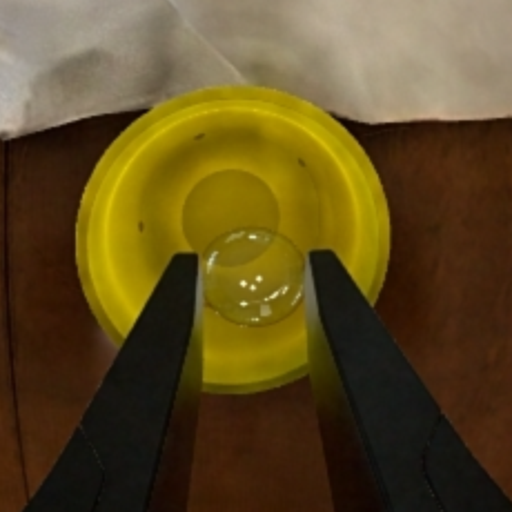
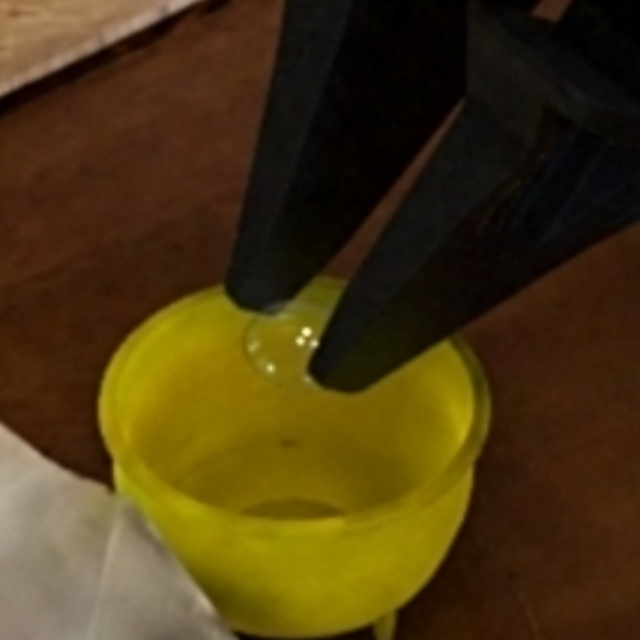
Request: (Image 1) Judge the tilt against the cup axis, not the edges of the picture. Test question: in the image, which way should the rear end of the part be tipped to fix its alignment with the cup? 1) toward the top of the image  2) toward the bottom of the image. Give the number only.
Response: 1
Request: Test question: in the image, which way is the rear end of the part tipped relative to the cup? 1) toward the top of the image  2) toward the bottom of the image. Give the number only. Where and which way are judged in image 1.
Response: 2
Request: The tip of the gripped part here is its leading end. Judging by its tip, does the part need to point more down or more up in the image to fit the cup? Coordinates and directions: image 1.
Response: down
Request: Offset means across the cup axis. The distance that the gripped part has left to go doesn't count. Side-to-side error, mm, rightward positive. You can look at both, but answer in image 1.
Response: 3.0 mm
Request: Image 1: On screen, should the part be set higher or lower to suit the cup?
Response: higher
